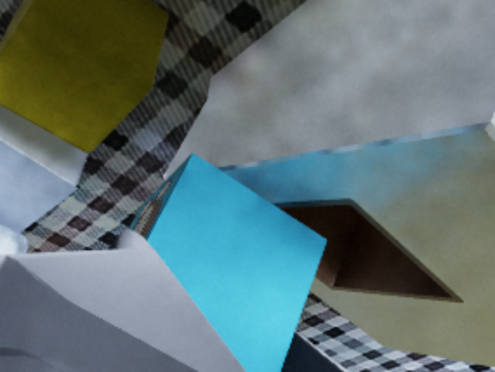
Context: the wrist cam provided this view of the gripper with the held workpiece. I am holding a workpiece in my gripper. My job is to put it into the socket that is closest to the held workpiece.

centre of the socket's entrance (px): (339, 252)
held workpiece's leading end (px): (227, 221)
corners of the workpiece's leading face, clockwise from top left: (190, 150), (328, 239), (256, 276), (141, 206)
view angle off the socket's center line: 69°
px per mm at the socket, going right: 4.7
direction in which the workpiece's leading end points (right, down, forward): [0.37, -0.80, 0.48]
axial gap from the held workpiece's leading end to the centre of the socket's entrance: 5.4 mm
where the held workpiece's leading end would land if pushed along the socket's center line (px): (238, 200)
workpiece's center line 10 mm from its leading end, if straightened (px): (207, 261)

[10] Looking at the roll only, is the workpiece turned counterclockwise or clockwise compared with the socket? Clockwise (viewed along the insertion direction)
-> counterclockwise

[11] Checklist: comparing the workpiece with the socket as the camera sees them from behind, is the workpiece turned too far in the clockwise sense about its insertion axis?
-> No

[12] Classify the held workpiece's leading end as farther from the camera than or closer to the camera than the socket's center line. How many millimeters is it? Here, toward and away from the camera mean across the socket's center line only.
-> 2.6 mm closer

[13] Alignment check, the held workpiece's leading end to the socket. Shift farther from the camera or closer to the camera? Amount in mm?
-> 2.6 mm farther

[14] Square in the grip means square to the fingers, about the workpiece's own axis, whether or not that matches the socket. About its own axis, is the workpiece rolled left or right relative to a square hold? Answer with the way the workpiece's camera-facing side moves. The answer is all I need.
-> left

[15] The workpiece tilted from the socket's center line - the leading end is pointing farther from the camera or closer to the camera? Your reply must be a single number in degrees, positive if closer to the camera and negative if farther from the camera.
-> -9

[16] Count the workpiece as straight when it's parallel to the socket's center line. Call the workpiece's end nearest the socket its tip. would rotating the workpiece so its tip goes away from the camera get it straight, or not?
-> no

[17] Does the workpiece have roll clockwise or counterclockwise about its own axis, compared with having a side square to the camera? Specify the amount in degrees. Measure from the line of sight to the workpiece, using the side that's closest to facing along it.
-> 14° clockwise

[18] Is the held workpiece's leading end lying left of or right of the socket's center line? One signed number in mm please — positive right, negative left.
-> -24.5

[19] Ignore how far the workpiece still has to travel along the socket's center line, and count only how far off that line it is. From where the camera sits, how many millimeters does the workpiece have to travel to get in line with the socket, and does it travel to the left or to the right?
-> 24.5 mm, to the right

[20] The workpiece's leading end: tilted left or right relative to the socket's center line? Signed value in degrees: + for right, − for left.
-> -2
